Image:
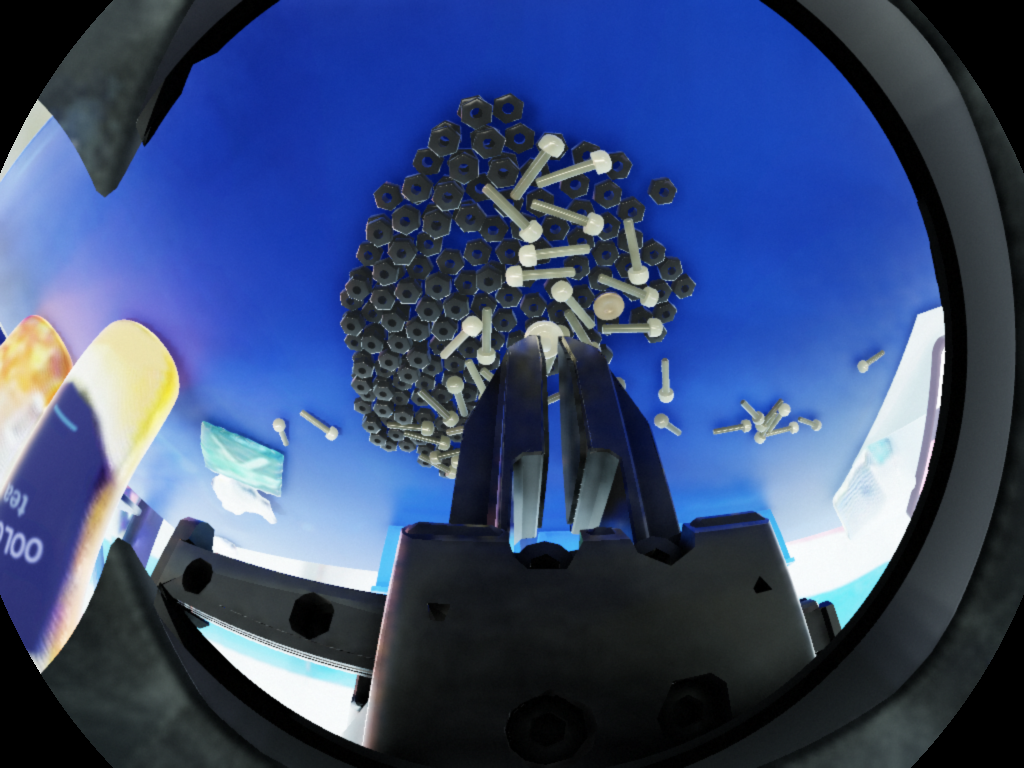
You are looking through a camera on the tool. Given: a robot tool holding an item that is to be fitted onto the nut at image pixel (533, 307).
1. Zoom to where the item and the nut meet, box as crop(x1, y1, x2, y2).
crop(480, 250, 590, 360)
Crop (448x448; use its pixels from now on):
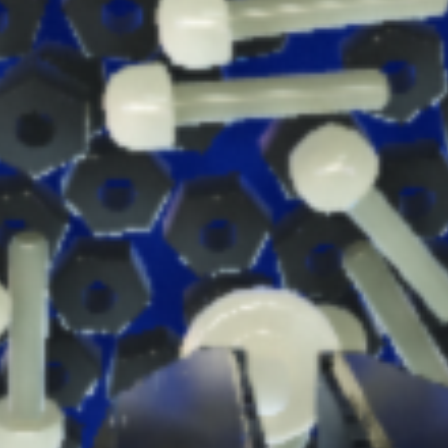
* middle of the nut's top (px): [219, 235]
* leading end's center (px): [260, 362]
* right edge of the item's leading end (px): [340, 353]
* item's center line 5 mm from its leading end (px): [264, 390]
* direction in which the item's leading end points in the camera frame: [0.01, -0.50, 0.87]
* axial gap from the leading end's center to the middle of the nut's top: 13 mm
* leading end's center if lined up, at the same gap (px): [229, 328]
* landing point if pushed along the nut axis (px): [247, 268]
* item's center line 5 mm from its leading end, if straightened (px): [265, 404]

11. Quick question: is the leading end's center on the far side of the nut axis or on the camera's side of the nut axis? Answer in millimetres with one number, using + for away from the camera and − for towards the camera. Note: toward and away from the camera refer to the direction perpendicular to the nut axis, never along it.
3

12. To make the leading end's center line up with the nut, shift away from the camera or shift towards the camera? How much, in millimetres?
3 mm towards

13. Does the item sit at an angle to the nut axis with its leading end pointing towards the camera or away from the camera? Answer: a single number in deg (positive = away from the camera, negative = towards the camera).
13

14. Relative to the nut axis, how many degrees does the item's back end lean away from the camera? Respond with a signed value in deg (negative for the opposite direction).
-13
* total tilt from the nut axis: 13 degrees
